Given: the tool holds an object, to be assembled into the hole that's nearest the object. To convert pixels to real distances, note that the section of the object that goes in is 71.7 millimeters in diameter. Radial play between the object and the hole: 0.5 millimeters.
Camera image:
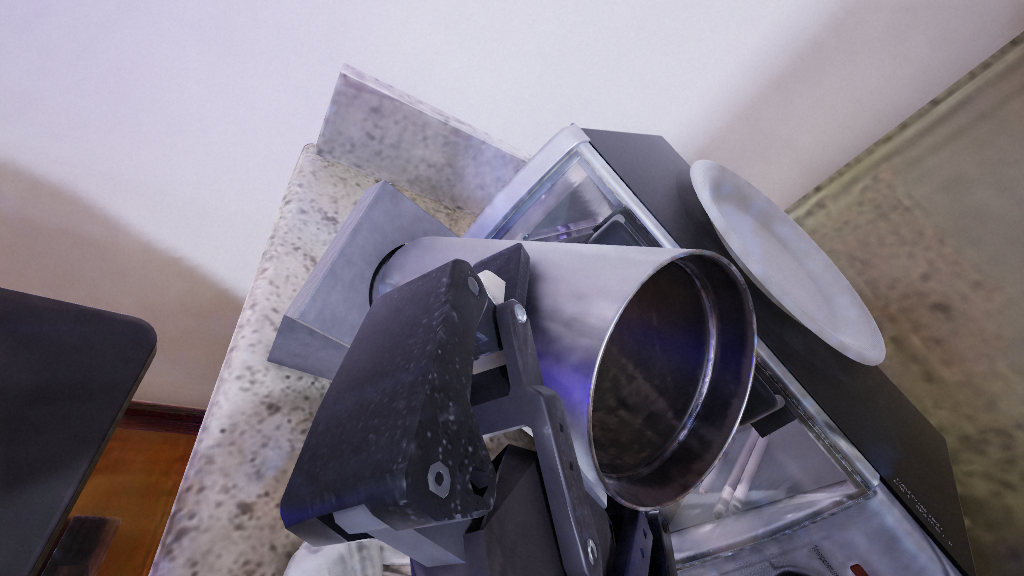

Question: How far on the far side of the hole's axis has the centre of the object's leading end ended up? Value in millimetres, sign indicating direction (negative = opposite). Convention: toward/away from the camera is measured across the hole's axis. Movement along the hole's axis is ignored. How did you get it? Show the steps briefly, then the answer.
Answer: Leading end at (432, 290), hole at (422, 295)
Gap along the axis ≈ 10.9 mm
Pushed straight in, it lands at (424, 290)
Its miss has a component of 2.1 px to the far side
Scale that way ≈ 1.37 px/mm
Offset = 2.1 / 1.37 = 1.5 mm
Answer: 1.5
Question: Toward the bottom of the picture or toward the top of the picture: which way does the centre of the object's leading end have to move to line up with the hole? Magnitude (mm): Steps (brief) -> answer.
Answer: Leading end at (432, 290), hole at (422, 295)
Gap along the axis ≈ 10.9 mm
Pushed straight in, it lands at (424, 290)
Its miss has a component of 5.4 px toward the top of the picture
Scale that way ≈ 1.48 px/mm
Offset = 5.4 / 1.48 = 3.6 mm
Answer: 3.6 mm down
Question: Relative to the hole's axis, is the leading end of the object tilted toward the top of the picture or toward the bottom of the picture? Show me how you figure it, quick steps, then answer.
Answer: Leading end at (432, 290)
50 mm back along its center line: (468, 303)
If it were straight, that would be at (471, 291)
The difference has a component of 12.1 px toward the bottom of the picture
At about 1.78 px/mm, that's 12.1 / 1.78 = 6.8 mm
Its rear end leans asin(6.8 / 50) = 8° that way, so its leading end points toward the top of the picture
Answer: Up
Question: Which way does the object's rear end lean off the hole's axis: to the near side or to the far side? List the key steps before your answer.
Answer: Leading end at (432, 290)
50 mm back along its center line: (468, 303)
If it were straight, that would be at (471, 291)
The difference has a component of 3.1 px to the near side
At about 1.53 px/mm, that's 3.1 / 1.53 = 2.0 mm
Its rear end leans asin(2.0 / 50) = 2° that way, so its leading end points to the far side
Answer: Near side
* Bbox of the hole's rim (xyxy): [368, 241, 469, 349]
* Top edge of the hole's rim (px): (424, 241)
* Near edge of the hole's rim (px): (368, 293)
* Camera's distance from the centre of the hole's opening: 30.0 cm
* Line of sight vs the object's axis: 25 deg
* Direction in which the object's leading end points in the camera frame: [-0.55, -0.14, 0.82]
